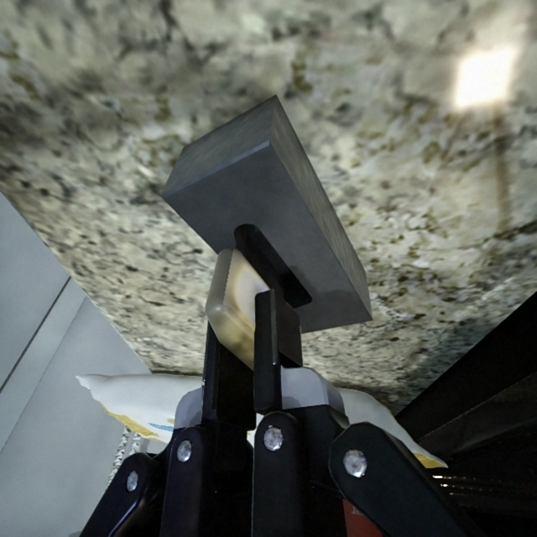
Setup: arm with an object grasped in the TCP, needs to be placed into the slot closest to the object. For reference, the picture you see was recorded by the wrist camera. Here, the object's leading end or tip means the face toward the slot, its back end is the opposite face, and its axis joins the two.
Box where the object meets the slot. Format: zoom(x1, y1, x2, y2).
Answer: zoom(120, 150, 350, 380)
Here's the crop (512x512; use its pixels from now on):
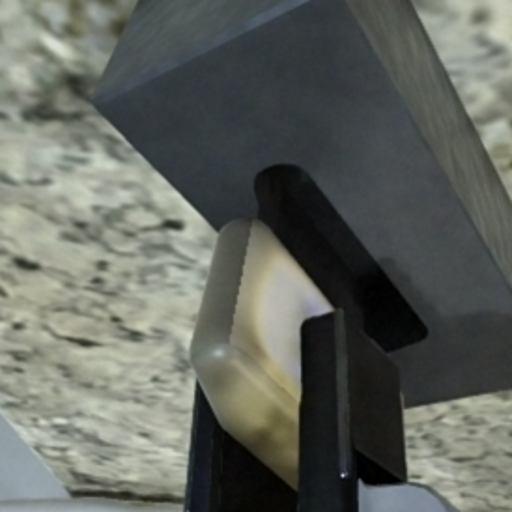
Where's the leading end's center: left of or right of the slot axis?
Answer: Left
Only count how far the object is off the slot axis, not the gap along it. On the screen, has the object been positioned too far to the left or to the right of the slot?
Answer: It has been positioned too far to the left.
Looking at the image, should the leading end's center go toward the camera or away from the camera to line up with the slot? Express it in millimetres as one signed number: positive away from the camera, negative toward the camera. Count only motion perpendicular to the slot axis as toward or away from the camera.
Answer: -0.5
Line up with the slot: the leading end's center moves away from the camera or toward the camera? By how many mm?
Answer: Toward, 0.5 mm
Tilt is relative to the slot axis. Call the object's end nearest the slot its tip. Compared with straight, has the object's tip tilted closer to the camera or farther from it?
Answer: Farther from the camera.
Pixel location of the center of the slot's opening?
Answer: [337, 274]
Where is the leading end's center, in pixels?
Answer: [309, 324]
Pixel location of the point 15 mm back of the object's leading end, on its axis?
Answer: [303, 394]
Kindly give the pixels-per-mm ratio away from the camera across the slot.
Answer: 3.3
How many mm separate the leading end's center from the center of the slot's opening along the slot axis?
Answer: 11.6 mm
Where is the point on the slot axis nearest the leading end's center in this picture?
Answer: [333, 325]
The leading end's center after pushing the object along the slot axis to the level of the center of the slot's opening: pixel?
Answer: [315, 273]
